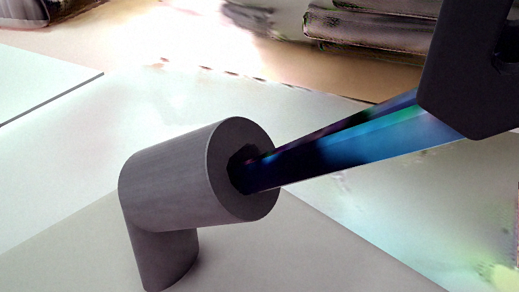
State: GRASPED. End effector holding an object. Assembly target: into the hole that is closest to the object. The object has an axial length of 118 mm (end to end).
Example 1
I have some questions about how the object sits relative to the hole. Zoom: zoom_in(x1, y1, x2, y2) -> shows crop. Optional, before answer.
zoom_in(200, 12, 480, 292)
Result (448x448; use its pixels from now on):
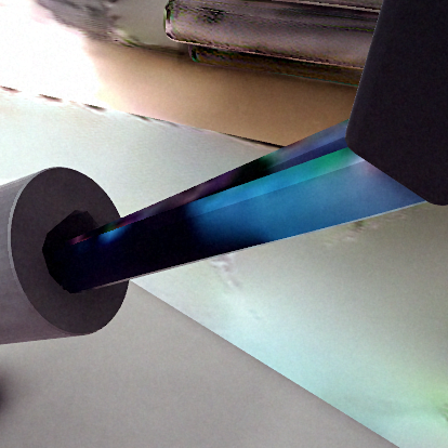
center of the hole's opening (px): (75, 248)
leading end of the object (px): (72, 267)
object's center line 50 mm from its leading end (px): (267, 197)
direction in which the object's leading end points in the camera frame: [-0.67, 0.29, 0.68]
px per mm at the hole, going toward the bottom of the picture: 4.4
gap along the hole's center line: 1.8 mm
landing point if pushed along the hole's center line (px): (67, 268)
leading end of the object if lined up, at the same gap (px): (81, 247)
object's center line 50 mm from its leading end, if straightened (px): (281, 223)
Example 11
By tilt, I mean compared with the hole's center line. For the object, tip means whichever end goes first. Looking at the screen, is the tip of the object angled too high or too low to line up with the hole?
Too low
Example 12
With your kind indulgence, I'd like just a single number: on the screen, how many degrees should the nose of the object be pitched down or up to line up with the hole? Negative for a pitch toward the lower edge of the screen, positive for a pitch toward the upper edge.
+5°
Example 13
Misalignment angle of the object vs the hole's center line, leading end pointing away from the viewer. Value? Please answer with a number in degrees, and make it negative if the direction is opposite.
2
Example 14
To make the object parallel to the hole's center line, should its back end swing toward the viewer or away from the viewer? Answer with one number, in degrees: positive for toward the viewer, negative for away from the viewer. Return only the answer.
-2
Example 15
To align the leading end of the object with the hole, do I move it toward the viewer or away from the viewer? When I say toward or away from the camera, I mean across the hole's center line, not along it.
away
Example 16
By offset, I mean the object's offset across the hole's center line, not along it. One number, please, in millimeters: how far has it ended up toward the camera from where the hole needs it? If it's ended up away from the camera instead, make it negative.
+4.1 mm
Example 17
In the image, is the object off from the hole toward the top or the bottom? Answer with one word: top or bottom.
bottom
